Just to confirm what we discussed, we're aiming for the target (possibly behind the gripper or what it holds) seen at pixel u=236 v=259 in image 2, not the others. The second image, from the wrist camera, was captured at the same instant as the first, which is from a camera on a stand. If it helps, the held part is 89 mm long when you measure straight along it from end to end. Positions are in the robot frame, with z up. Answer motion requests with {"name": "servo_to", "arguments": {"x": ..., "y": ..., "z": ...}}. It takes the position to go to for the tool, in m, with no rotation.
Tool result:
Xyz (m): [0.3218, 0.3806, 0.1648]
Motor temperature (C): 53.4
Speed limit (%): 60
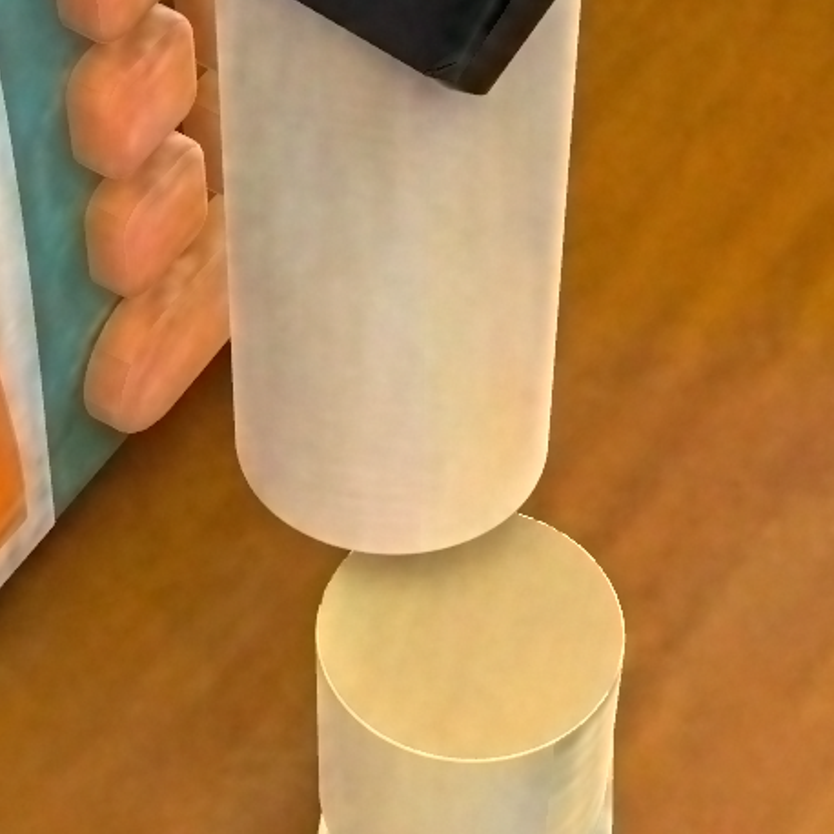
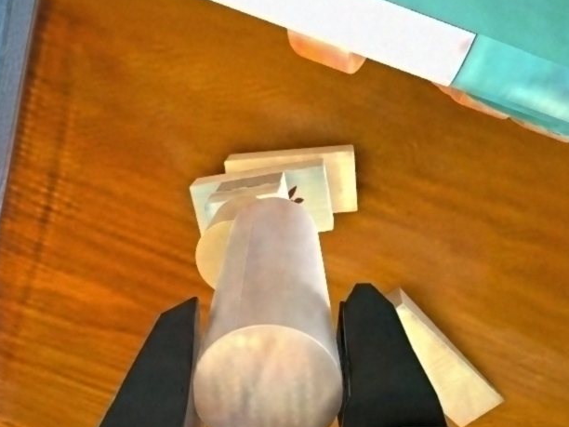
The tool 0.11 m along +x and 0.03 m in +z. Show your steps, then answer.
Now at [0.3218, 0.3806, 0.1648]
Move by [0.1100, 0.0000, 0.0300]
x: 0.3218 + 0.1100 = 0.4318
y: 0.3806 + 0.0000 = 0.3806
z: 0.1648 + 0.0300 = 0.1948
Answer: {"name": "servo_to", "arguments": {"x": 0.4318, "y": 0.3806, "z": 0.1948}}
